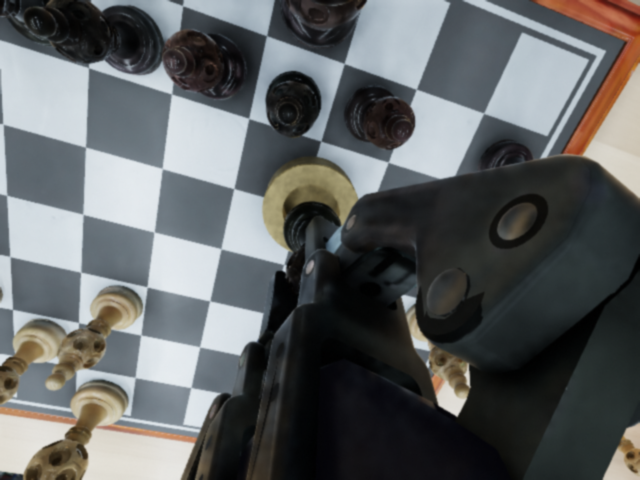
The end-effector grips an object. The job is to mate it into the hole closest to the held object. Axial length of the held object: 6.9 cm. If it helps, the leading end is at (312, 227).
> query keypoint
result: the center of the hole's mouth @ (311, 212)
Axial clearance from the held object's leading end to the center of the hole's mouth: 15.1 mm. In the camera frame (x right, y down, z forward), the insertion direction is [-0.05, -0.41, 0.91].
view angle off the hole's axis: 19.8 degrees
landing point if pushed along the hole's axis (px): (312, 217)

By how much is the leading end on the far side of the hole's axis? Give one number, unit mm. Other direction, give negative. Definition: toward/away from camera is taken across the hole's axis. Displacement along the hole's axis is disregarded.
2.6

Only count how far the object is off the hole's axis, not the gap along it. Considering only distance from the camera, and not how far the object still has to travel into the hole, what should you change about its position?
Move it closer to the camera
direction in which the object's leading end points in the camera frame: [-0.03, -0.42, 0.91]
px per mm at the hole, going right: 1.9
